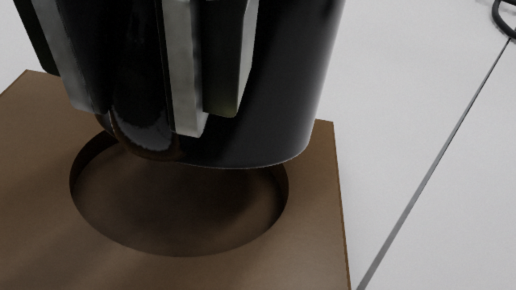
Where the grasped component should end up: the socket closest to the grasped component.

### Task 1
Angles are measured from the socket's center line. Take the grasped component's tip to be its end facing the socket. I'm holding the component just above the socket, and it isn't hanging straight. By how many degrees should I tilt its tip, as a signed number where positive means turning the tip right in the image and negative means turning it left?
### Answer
3°
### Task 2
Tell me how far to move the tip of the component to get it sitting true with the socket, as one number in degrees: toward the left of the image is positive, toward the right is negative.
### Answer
-3°
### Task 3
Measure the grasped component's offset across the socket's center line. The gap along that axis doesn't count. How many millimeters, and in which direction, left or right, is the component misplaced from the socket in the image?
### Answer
6.2 mm, right
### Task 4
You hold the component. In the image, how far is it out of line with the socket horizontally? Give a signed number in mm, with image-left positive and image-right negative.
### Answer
-6.2 mm
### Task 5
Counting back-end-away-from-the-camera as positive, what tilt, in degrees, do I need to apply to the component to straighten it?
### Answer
-11 degrees
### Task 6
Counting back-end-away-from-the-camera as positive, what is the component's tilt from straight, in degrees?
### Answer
11 degrees
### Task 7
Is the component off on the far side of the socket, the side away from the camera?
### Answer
Yes
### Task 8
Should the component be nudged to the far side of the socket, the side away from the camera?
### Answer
No
